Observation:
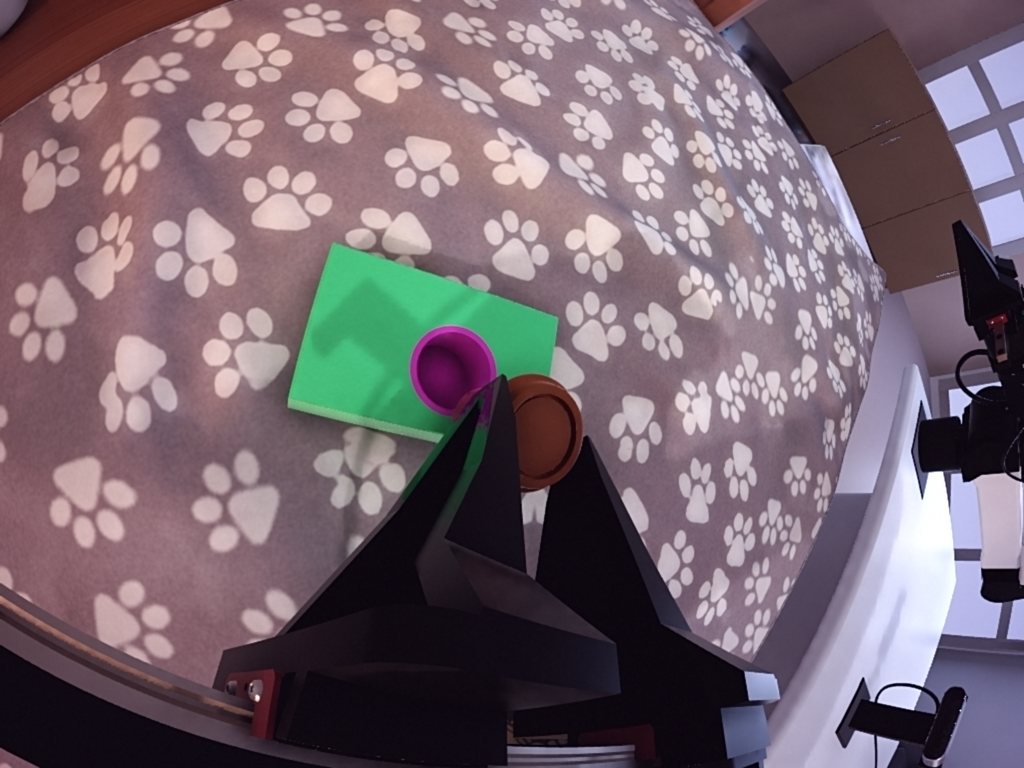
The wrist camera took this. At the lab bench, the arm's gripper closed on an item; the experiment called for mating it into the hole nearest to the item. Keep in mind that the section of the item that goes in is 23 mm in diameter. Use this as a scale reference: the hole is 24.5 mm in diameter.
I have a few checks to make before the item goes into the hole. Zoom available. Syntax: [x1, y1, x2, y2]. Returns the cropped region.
[370, 270, 650, 550]
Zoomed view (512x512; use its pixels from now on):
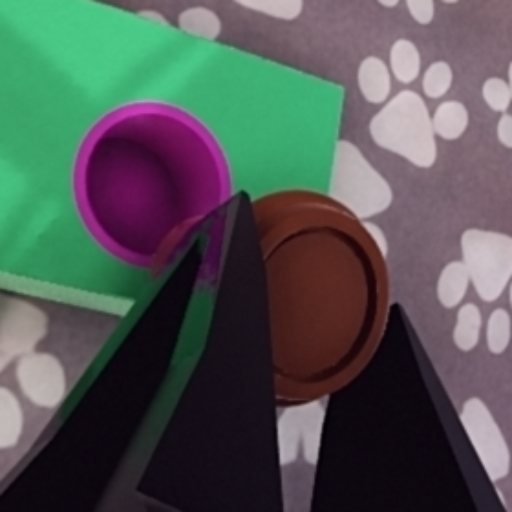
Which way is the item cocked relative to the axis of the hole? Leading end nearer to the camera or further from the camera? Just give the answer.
Nearer
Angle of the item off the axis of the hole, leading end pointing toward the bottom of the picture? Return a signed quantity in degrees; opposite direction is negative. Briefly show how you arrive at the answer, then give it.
Leading end at [201, 274]
30 mm back along its center line: [307, 303]
If it were straight, that would be at [289, 259]
The difference has a component of 48.0 px toward the bottom of the picture
At about 7.37 px/mm, that's 48.0 / 7.37 = 6.5 mm
Its rear end leans asin(6.5 / 30) = 13° that way, so its leading end points toward the top of the picture
Answer: -13
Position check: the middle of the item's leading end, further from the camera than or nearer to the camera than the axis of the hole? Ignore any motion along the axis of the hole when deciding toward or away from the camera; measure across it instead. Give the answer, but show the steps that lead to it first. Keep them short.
Leading end at [201, 274], hole at [154, 183]
Gap along the axis ≈ 5.0 mm
Pushed straight in, it lands at [189, 276]
Its miss has a component of 5.4 px further from the camera
Scale that way ≈ 5.46 px/mm
Offset = 5.4 / 5.46 = 1.0 mm
Answer: Further
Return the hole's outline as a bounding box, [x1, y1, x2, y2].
[85, 113, 220, 256]
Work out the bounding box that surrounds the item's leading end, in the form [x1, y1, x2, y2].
[146, 214, 252, 334]
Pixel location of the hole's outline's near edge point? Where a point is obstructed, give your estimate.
[88, 202]
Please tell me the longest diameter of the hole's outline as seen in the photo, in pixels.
145 px
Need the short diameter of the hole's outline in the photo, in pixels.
133 px
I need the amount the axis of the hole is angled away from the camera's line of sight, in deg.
23°
